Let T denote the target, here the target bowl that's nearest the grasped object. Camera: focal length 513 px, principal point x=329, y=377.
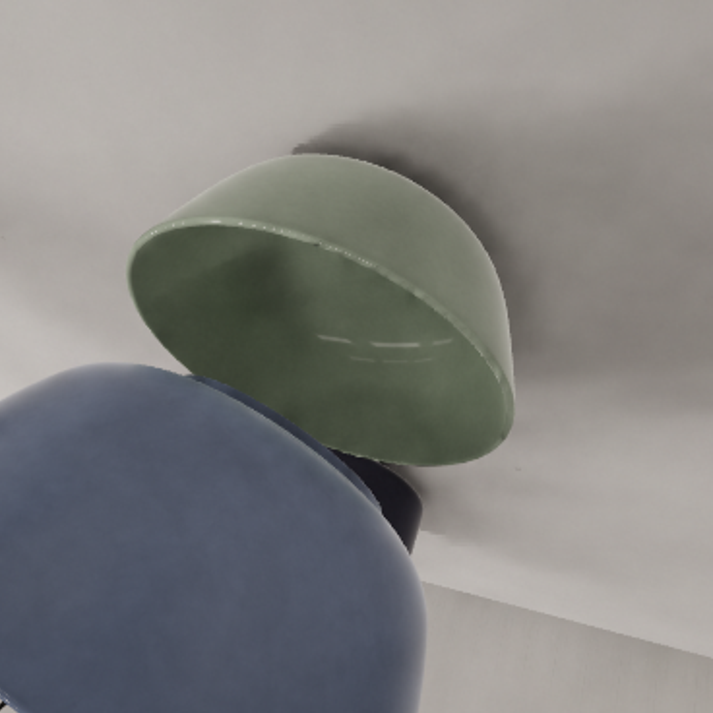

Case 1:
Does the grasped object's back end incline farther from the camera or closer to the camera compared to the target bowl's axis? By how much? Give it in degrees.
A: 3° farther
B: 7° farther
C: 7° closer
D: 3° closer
A
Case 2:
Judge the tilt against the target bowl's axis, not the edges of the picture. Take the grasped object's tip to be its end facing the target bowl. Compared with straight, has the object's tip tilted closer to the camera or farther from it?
Closer to the camera.
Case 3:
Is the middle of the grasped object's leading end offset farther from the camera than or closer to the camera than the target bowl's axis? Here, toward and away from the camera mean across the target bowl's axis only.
Closer
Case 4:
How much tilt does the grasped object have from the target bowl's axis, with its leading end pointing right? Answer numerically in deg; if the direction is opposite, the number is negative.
+10
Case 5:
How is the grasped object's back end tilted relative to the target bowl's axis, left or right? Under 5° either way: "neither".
Left
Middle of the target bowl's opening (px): x=308, y=374
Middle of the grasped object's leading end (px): x=277, y=452
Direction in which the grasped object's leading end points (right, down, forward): [0.53, -0.76, 0.39]
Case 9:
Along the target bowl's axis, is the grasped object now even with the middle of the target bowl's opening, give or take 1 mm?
No
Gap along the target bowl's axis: 34 mm
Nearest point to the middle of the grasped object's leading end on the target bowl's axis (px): x=266, y=464
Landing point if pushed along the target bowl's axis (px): x=322, y=354
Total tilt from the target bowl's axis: 10°
